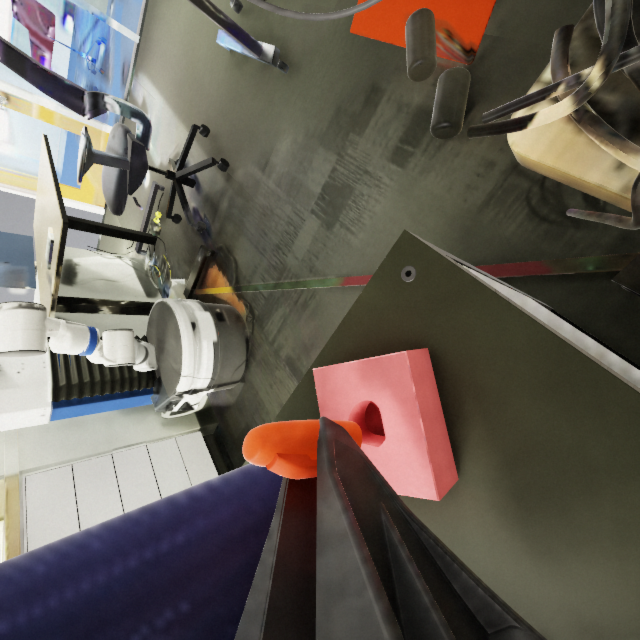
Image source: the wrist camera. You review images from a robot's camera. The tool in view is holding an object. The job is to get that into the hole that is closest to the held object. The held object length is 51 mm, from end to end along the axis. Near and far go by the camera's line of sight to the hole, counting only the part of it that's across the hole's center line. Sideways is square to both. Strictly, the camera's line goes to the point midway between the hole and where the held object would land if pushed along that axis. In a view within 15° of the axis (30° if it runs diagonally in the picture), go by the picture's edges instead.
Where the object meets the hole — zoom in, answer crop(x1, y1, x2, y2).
crop(130, 300, 410, 580)
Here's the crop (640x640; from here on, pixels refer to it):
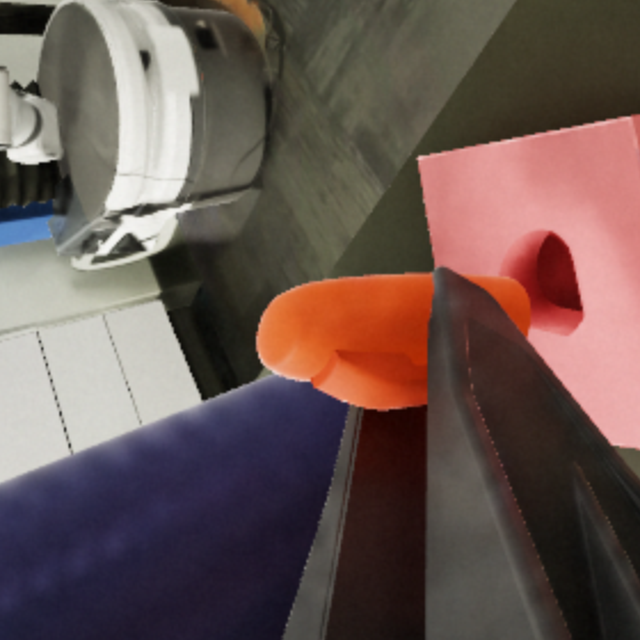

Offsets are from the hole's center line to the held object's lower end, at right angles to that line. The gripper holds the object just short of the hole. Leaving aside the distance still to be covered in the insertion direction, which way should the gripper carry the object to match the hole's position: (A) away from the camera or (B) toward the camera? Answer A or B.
A

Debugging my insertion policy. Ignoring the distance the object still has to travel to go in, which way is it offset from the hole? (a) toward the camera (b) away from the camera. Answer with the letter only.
a

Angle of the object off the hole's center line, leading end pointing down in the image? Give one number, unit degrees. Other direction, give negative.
15

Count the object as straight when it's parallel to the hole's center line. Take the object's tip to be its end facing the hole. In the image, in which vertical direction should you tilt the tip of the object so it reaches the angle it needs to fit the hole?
Up

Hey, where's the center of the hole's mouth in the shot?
(538, 282)

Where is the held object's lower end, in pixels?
(494, 332)

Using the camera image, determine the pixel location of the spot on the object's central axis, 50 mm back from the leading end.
(280, 335)

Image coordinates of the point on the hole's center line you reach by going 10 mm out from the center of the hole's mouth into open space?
(512, 293)

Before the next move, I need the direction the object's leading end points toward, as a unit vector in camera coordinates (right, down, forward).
[0.71, 0.27, 0.65]

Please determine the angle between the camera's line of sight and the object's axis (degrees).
41°

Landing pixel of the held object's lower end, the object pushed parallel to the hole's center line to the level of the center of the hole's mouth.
(554, 303)
